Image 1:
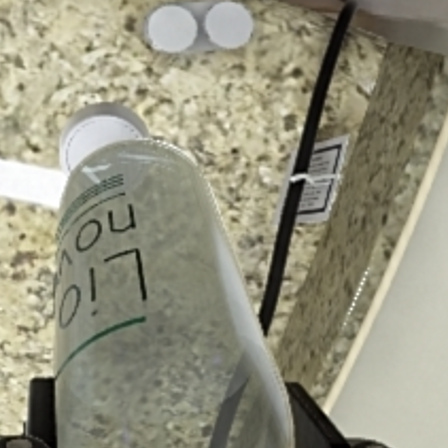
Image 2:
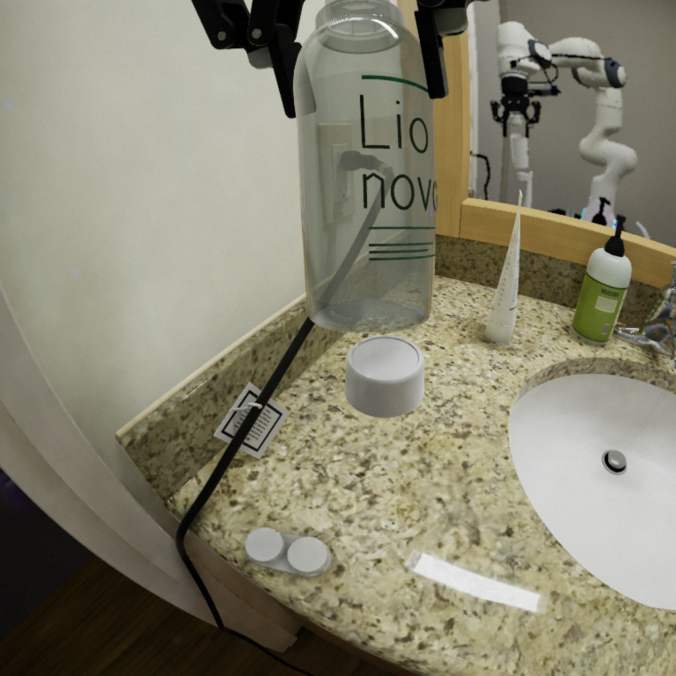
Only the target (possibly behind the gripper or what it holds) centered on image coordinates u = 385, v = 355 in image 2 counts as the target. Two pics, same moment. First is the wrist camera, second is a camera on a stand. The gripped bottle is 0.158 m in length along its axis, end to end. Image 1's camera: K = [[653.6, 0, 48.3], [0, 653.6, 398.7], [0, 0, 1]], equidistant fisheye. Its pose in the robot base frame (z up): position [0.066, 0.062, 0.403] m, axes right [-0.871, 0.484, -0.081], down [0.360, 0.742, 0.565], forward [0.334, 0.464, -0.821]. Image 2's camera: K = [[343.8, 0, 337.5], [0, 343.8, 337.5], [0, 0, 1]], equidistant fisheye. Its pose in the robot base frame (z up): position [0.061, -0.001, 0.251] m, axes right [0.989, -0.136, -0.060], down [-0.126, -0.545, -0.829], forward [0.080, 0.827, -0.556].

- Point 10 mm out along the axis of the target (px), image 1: (105, 163)
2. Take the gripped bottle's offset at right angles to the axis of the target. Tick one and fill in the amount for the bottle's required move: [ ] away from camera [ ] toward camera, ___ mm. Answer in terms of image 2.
Toward camera, 17 mm
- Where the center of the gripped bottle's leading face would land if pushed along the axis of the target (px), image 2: (369, 333)
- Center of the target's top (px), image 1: (105, 157)
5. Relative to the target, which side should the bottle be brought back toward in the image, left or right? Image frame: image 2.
Right
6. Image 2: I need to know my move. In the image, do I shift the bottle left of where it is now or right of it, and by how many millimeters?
Right of it, 7 mm
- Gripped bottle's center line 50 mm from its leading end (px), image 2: (367, 204)
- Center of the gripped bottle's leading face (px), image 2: (369, 316)
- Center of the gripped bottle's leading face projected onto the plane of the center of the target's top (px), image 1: (134, 196)
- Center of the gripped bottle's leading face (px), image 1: (135, 203)
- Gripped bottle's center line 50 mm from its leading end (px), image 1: (150, 289)
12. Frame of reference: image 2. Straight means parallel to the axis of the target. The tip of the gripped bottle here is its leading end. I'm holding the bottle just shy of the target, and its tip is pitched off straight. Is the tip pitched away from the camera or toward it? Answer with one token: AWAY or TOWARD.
TOWARD
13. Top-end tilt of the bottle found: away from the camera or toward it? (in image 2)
The top end is tilted 15° away from the camera.
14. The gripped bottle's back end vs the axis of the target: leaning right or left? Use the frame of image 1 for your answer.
Right
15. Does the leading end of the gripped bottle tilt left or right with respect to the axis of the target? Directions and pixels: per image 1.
Left
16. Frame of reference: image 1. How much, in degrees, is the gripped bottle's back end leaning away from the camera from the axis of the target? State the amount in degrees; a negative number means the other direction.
+15
